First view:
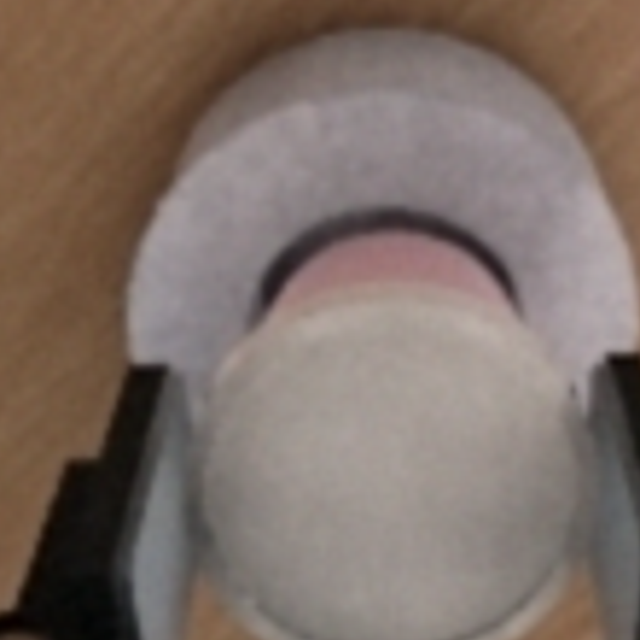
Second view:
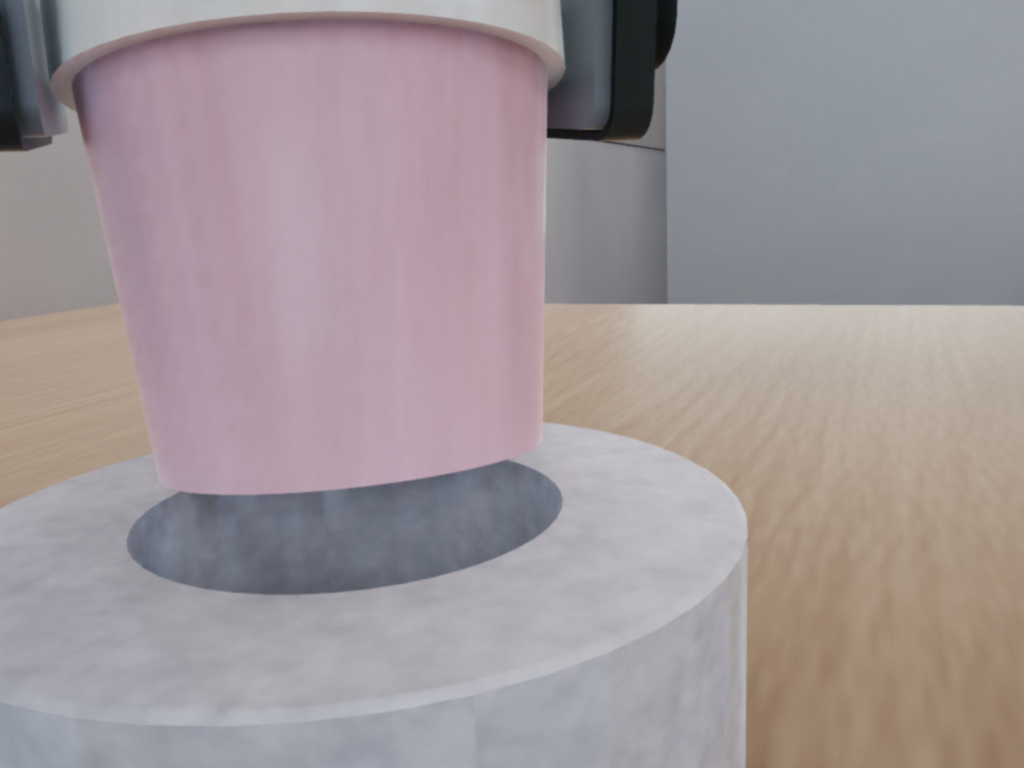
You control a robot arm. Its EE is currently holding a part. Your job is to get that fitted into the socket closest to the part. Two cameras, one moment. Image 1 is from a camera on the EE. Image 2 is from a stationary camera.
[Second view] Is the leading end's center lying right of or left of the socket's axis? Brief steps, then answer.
Leading end at [357, 454], socket at [352, 505]
Gap along the axis ≈ 6.2 mm
Pushed straight in, it lands at [360, 504]
Its miss has a component of 8.3 px right
Scale that way ≈ 8.5 px/mm
Offset = 8.3 / 8.5 = 1.0 mm
So: Right
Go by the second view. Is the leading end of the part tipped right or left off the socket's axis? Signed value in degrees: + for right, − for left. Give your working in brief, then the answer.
Leading end at [357, 454]
50 mm back along its center line: [314, 20]
If it were straight, that would be at [322, 6]
The difference has a component of 9.3 px left
At about 9.2 px/mm, that's 9.3 / 9.2 = 1.0 mm
Its back end leans asin(1.0 / 50) = 1° that way, so its leading end points right
So: +1
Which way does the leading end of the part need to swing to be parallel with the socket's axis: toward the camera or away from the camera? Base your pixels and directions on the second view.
Away
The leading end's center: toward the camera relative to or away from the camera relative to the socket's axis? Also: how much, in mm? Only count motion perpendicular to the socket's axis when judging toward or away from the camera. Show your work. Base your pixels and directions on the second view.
The second view: leading end at [357, 454], socket at [352, 505]
The first view: leading end at [392, 353], socket at [386, 336]
Let g be the gap along the axis, d the offset away from the second view's camera, and s the offset to the right in the second view
s ≈ 1.0 mm
In the second view it looks 6.0 mm out along the axis: 0.95 g + 0.31 d = 6.0
In the first view it looks 2.9 mm out along the axis: 0.48 g - 0.87 d + 0.13 s = 2.9
Solving: g = 6.2 mm, d = 0.3 mm
So: Away, 0.3 mm
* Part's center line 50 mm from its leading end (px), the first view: [392, 498]
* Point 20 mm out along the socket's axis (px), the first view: [386, 396]
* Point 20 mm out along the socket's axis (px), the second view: [339, 339]
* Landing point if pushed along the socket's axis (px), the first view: [392, 336]
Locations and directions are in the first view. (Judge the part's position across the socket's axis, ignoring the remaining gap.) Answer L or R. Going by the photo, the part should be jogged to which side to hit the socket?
L
